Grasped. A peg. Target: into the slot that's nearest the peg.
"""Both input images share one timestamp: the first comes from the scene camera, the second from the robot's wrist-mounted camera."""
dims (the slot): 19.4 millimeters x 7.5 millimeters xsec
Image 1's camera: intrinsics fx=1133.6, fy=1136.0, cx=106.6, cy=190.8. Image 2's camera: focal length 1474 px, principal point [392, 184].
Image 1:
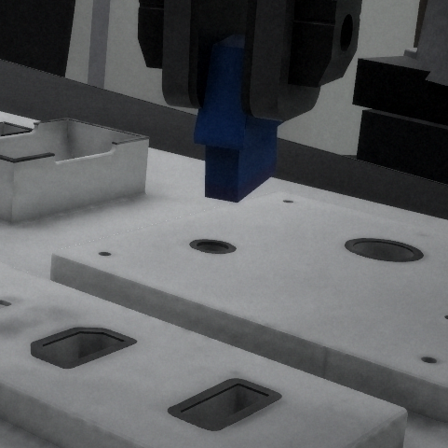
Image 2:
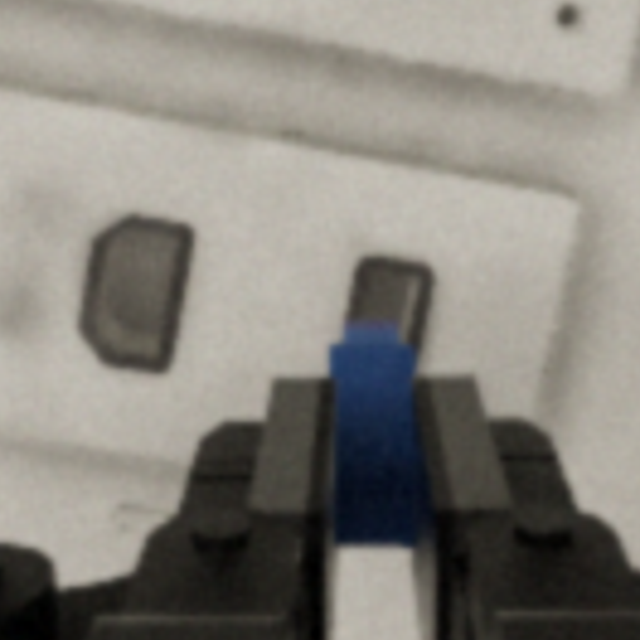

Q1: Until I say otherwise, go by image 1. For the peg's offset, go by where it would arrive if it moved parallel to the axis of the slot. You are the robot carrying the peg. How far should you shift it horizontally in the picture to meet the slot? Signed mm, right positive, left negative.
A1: +1.3 mm
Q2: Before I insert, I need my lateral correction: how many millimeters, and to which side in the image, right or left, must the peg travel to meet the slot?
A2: 1.3 mm, right
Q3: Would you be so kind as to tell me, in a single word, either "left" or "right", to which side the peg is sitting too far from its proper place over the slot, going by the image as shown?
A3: left
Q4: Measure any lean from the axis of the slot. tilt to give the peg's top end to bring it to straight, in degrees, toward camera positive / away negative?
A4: -6°
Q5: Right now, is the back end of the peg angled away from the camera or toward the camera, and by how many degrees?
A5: Toward the camera, 6 degrees
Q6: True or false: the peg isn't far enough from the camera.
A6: False
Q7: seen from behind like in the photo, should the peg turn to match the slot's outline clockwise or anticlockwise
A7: clockwise
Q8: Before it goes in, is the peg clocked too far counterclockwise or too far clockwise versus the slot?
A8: counterclockwise
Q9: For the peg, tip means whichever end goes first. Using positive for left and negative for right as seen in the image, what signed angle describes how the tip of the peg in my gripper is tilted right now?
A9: -4°
